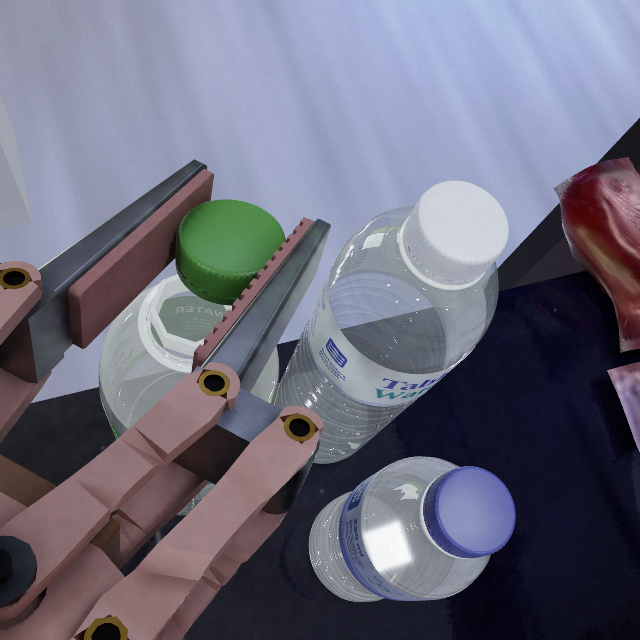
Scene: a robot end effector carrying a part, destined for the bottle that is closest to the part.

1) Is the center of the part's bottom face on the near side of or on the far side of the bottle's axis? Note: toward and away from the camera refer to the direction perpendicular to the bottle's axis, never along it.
Far side
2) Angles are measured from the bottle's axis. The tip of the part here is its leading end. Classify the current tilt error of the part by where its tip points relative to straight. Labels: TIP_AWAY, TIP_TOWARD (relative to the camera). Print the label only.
TIP_TOWARD
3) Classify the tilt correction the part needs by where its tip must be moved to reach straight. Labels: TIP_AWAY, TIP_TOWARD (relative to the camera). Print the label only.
TIP_AWAY
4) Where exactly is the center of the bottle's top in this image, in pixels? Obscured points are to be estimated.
[193, 306]
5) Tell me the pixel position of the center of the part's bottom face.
[229, 264]
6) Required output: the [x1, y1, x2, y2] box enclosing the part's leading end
[175, 226, 281, 305]
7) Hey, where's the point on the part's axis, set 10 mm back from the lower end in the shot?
[232, 238]
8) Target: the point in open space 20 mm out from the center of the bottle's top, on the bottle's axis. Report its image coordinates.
[195, 274]
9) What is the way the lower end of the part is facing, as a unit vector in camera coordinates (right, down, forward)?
[-0.19, 0.60, 0.78]
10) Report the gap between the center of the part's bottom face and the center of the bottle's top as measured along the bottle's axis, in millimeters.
8.7 mm
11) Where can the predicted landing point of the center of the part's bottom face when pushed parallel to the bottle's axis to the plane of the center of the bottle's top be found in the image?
[227, 278]
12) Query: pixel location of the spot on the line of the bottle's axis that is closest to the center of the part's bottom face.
[194, 293]
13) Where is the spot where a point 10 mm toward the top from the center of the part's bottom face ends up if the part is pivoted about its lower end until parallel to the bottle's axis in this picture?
[231, 246]
